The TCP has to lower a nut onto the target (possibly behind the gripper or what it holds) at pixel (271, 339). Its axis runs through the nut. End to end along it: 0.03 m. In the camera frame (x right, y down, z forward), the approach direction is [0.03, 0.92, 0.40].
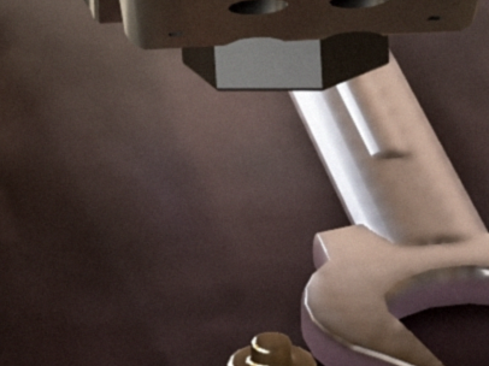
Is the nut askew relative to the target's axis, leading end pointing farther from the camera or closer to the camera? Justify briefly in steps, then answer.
If it were straight, the nut would be seen about 66° from end-on
It's seen about 73° from end-on
Its rear end leans 73 - 66 = 7° farther from the camera, so its leading end points closer to the camera
Answer: closer

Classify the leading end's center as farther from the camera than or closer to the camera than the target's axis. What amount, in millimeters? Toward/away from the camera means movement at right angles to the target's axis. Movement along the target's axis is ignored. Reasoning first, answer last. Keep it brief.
Leading end at (285, 65), target at (271, 339)
Gap along the axis ≈ 35.8 mm
Pushed straight on, it lands at (289, 333)
Its miss has a component of 5.5 px farther from the camera
Scale that way ≈ 3.73 px/mm
Offset = 5.5 / 3.73 = 1.5 mm
Answer: farther, 1.5 mm

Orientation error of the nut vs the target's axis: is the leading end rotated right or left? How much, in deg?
right, 2°
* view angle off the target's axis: 63°
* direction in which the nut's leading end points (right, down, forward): [0.07, 0.96, 0.28]
